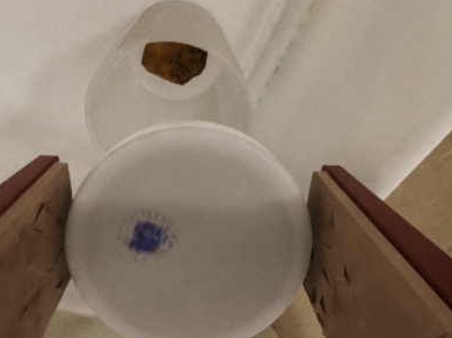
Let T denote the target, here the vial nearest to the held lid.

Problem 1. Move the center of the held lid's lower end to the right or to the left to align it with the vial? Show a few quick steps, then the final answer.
Leading end at [189, 230], vial at [169, 123]
Gap along the axis ≈ 24.7 mm
Pushed straight on, it lands at [190, 161]
Its miss has a component of 22.4 px to the right
Scale that way ≈ 4.08 px/mm
Offset = 22.4 / 4.08 = 5.5 mm
Final answer: left
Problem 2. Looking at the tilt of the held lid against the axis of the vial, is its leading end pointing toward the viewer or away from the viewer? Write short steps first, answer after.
If it were straight, the held lid would be seen about 45° from end-on
It's seen about 24° from end-on
Its back end leans 45 - 24 = 21° toward the viewer, so its leading end points away from the viewer
Final answer: away
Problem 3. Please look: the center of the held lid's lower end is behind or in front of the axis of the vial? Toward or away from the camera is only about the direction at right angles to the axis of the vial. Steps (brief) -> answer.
Leading end at [189, 230], vial at [169, 123]
Gap along the axis ≈ 24.7 mm
Pushed straight on, it lands at [190, 161]
Its miss has a component of 36.4 px away from the viewer
Scale that way ≈ 3.51 px/mm
Offset = 36.4 / 3.51 = 10.4 mm
Final answer: behind
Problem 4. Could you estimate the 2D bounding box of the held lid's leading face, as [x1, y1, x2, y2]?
[78, 119, 299, 324]
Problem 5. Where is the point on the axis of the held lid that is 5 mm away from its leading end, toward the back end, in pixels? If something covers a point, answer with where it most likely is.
[189, 242]
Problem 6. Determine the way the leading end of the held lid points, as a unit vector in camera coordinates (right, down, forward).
[-0.03, -0.27, 0.96]
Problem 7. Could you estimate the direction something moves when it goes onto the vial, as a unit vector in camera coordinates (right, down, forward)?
[-0.02, -0.59, 0.80]
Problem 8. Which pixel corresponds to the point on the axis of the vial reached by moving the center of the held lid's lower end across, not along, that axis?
[162, 188]
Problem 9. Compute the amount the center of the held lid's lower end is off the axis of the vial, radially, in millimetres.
11.7
